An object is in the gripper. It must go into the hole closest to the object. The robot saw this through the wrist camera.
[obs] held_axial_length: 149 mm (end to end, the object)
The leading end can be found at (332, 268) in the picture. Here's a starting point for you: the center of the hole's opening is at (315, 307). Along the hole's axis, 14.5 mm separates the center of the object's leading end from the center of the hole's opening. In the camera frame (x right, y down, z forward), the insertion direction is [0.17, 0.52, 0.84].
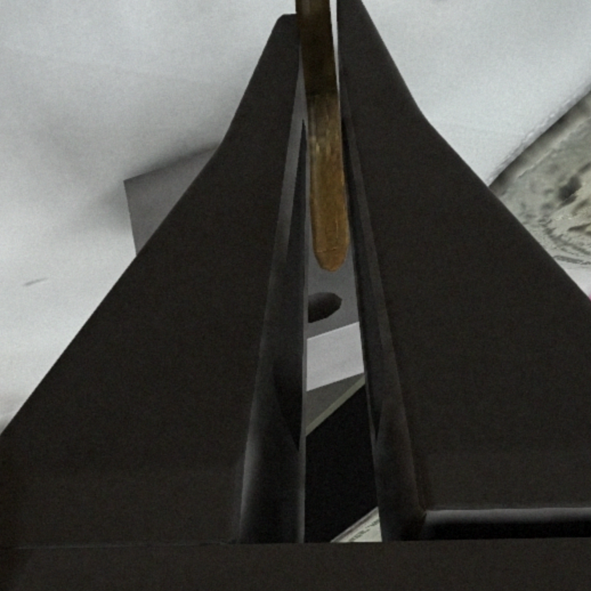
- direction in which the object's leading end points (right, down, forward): [0.08, 0.53, 0.84]
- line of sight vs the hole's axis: 27.3 degrees
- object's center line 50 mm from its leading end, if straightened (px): (293, 123)
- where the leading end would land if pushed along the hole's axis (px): (340, 297)
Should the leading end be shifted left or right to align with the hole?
left
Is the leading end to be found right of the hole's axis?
yes
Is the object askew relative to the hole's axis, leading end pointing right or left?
left
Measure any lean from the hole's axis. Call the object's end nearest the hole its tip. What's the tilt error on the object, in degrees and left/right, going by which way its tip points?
5.4° left
